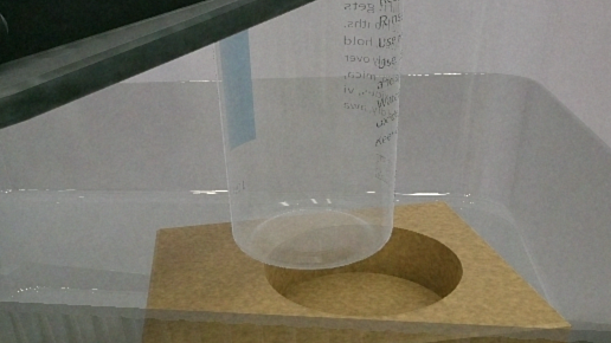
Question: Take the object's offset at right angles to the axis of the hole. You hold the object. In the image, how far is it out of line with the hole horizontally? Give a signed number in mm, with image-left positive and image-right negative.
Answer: +11 mm
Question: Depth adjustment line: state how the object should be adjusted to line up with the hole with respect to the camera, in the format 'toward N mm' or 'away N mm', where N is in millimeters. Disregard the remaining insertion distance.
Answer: toward 11 mm
